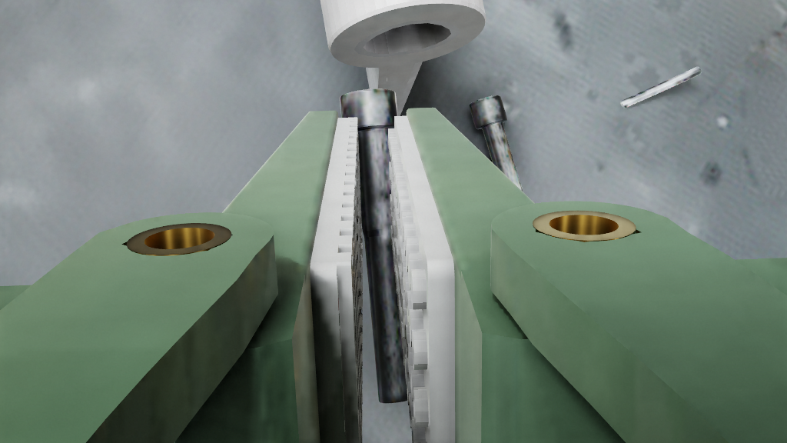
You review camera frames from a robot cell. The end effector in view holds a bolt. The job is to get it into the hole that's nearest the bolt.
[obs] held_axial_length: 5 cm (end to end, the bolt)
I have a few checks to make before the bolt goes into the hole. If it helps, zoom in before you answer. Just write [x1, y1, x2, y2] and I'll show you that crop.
[110, 0, 480, 370]
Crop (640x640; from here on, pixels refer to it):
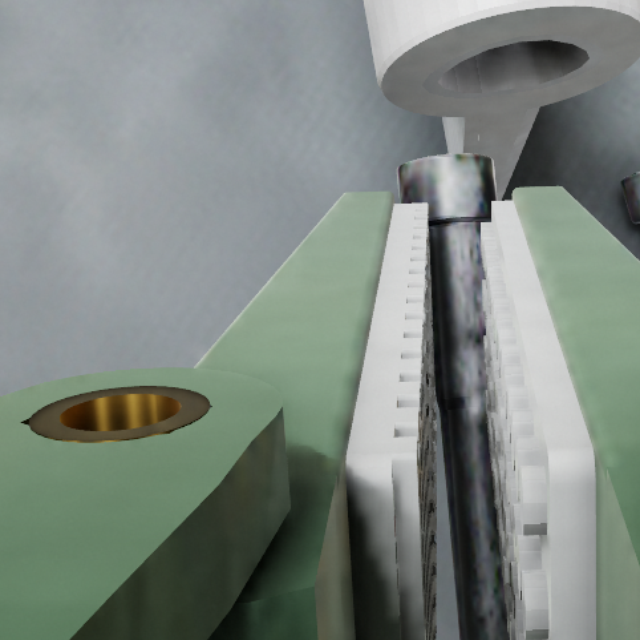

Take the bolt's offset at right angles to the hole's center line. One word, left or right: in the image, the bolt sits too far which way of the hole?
left

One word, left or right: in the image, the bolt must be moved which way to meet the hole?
right

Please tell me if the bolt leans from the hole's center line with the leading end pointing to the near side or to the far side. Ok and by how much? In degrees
near side, 4.4 deg

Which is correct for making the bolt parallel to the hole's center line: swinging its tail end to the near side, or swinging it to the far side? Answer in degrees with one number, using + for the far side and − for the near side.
-4.4

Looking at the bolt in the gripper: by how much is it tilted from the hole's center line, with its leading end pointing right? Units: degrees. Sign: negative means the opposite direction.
+4.7

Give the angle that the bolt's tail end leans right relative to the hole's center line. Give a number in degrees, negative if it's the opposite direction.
-4.7
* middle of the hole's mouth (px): (514, 66)
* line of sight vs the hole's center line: 69.3 deg
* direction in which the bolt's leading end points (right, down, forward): [-0.10, -0.99, 0.06]
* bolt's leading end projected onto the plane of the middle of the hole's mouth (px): (430, 80)
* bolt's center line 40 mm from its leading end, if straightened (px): (519, 581)
